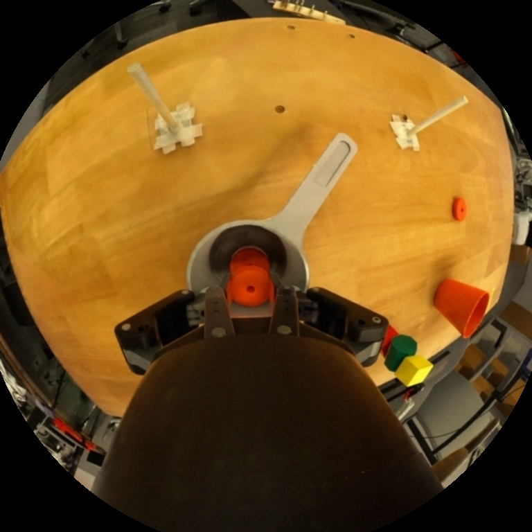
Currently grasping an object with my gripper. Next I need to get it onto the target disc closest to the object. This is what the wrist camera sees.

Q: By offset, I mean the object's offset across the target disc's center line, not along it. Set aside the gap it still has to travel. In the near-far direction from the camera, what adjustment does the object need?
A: Move it nearer the camera.
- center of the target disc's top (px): (249, 267)
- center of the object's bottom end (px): (250, 283)
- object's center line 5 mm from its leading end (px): (250, 286)
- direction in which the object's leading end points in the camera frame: [-0.09, -0.43, 0.90]
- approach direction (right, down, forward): [-0.09, -0.32, 0.94]
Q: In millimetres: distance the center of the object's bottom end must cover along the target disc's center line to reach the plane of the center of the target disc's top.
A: Unclear at this size: about 5 to 24 mm. A closer look would settle it.
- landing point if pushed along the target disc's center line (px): (250, 280)
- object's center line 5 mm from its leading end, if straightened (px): (250, 286)
